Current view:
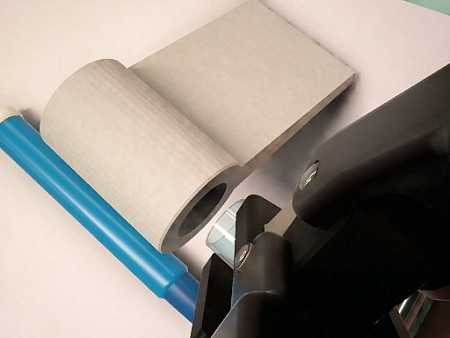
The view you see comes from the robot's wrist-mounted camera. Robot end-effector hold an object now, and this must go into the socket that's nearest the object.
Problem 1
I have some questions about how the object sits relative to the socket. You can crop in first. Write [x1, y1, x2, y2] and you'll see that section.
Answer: [150, 140, 260, 250]
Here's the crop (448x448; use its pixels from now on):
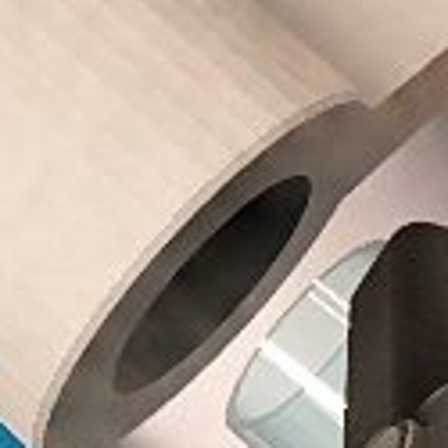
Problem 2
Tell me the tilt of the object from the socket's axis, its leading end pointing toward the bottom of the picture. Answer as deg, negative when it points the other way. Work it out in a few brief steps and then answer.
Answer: Leading end at (310, 336)
10 mm back along its center line: (428, 438)
If it were straight, that would be at (428, 442)
The difference has a component of 2.8 px toward the top of the picture
At about 16.16 px/mm, that's 2.8 / 16.16 = 0.2 mm
Its tail end leans asin(0.2 / 10) = 1° that way, so its leading end points toward the bottom of the picture
Final answer: 1
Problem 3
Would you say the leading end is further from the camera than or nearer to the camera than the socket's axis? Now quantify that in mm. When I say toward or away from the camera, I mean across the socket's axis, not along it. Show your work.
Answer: Leading end at (310, 336), socket at (213, 285)
Gap along the axis ≈ 4.2 mm
Pushed straight in, it lands at (262, 293)
Its miss has a component of 41.4 px further from the camera
Scale that way ≈ 3.77 px/mm
Offset = 41.4 / 3.77 = 11.0 mm
Final answer: Further, 11.0 mm
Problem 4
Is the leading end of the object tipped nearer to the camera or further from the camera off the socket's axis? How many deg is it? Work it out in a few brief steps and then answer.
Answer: If it were straight, the object would be seen about 79° from end-on
It's seen about 74° from end-on
Its tail end leans 79 - 74 = 5° nearer to the camera, so its leading end points further from the camera
Final answer: Further, 5°
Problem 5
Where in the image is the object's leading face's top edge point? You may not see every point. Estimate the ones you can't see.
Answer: (390, 243)
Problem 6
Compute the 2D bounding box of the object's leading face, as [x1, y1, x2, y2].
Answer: [225, 239, 393, 432]
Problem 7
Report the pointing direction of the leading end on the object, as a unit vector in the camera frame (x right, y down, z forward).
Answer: [-0.73, -0.59, 0.34]
